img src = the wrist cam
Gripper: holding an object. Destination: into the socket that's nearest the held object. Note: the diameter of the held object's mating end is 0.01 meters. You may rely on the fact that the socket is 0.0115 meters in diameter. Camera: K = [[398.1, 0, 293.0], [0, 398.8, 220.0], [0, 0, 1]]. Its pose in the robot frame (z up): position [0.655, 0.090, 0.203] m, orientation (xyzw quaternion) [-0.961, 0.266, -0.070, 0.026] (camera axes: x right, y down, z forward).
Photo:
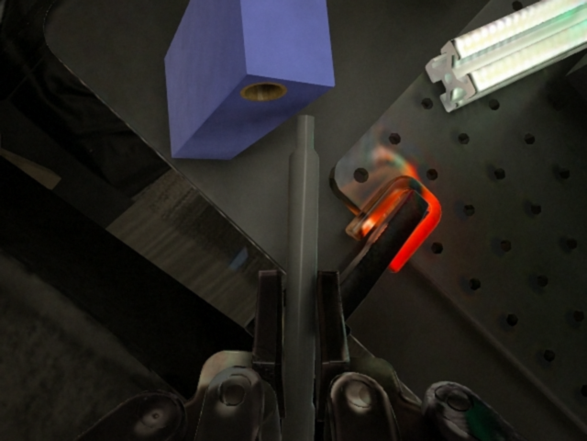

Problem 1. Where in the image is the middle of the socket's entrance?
[263, 92]
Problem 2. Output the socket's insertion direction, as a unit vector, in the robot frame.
[0.43, 0.90, 0.00]
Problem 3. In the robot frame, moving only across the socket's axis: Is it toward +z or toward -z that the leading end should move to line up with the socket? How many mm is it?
10.8 mm +z
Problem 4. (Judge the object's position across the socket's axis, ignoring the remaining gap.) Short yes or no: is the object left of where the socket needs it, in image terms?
No
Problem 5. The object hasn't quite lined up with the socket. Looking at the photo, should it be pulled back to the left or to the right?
It should be pulled back to the left.
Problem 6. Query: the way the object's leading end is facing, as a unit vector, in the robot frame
[0.53, 0.84, 0.10]
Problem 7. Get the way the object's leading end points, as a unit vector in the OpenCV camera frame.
[0.02, -1.00, -0.01]
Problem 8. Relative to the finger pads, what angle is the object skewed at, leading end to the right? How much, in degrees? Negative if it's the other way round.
1
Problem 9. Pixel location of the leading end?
[304, 117]
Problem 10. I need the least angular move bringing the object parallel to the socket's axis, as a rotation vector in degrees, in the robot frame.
[-5, 2, 6]
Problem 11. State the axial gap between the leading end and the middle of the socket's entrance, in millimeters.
4.6
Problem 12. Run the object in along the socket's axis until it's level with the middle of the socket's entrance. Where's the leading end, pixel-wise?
[303, 103]
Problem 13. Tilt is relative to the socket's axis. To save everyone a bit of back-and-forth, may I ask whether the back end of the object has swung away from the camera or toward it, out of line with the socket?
Away
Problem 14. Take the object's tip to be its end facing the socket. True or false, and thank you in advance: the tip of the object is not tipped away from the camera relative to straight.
True
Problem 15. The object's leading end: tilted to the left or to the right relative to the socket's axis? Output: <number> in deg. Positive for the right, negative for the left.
7
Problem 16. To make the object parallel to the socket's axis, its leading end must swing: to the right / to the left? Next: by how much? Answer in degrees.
7 deg left
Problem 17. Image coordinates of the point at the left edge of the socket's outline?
[244, 94]
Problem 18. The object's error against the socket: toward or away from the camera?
Away
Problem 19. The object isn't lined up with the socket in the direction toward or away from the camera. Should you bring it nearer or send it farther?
Nearer
